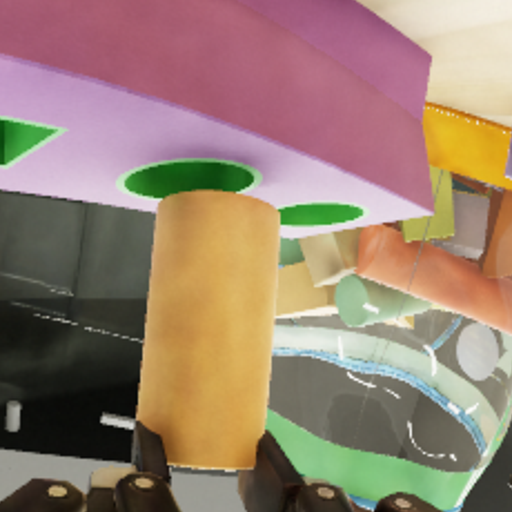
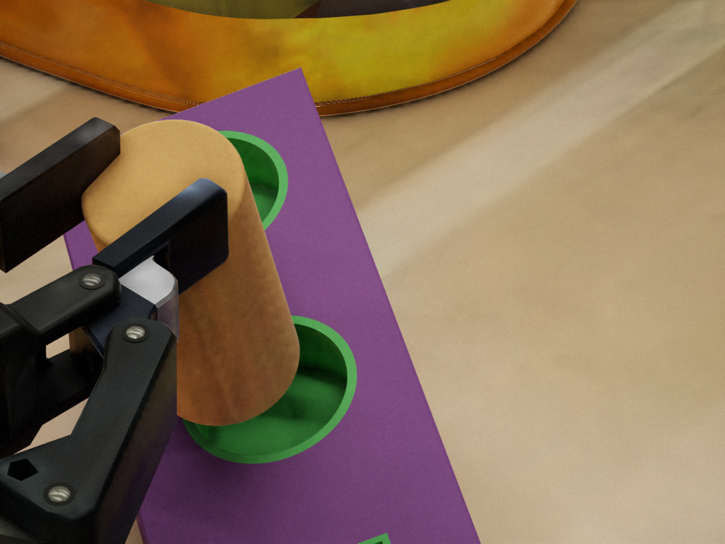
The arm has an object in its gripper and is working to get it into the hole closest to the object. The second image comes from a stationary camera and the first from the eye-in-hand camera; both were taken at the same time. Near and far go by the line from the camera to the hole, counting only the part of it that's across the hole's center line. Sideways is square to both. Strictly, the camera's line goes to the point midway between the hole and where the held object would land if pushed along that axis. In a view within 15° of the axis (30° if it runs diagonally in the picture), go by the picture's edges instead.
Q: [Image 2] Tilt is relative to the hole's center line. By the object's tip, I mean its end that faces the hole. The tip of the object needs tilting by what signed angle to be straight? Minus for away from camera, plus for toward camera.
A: +7°
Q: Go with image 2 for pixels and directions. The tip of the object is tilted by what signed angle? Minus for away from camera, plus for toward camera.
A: -7°
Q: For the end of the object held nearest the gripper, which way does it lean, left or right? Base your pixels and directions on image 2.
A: right
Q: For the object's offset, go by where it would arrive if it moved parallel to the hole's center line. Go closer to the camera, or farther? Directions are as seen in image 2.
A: Closer.
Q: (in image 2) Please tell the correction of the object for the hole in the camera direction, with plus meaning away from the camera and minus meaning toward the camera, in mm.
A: -5.3 mm
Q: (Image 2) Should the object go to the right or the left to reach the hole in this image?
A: The right
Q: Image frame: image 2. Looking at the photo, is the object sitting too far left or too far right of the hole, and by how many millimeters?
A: Too far left, 7.0 mm
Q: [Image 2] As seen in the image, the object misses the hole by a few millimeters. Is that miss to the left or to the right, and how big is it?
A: To the left, 7.0 mm
